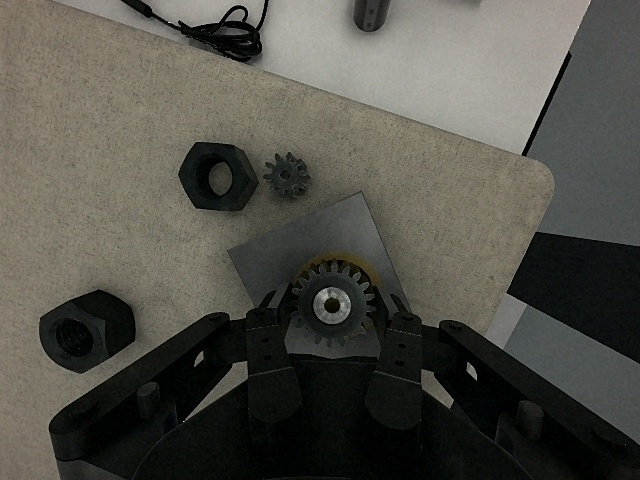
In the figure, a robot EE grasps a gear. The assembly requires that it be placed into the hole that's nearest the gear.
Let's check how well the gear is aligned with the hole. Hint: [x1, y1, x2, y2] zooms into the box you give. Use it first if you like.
[260, 200, 420, 360]
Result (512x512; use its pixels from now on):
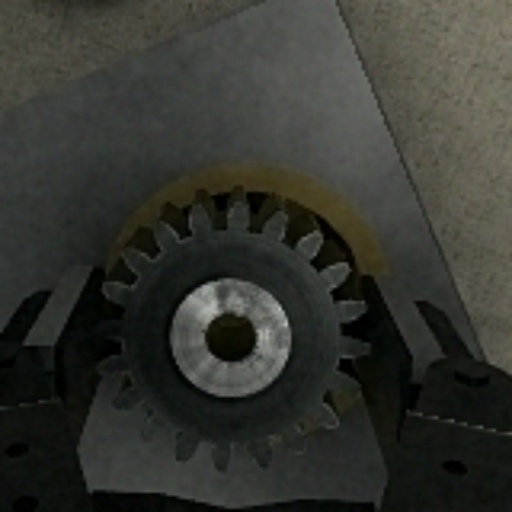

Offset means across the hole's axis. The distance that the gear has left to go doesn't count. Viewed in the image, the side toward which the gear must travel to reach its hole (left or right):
Right

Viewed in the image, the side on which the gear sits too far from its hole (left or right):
Left

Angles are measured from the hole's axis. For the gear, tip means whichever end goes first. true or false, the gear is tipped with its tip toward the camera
false

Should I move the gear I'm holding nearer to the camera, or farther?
I should move it farther.

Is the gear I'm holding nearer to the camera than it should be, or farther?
It's nearer than it should be.

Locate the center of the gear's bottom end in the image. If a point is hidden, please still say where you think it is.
(231, 305)

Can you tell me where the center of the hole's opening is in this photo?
(245, 307)

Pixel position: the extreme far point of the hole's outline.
(244, 419)

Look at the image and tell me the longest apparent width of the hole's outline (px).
240 px

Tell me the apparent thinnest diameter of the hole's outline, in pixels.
226 px

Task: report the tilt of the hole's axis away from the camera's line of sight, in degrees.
22°

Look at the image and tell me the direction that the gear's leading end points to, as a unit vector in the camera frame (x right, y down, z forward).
[0.06, -0.07, 1.00]

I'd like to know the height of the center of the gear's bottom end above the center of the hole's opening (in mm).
4.5 mm

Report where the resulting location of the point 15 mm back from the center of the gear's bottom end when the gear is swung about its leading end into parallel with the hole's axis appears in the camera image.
(230, 336)

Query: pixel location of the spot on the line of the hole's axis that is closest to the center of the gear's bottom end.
(246, 316)
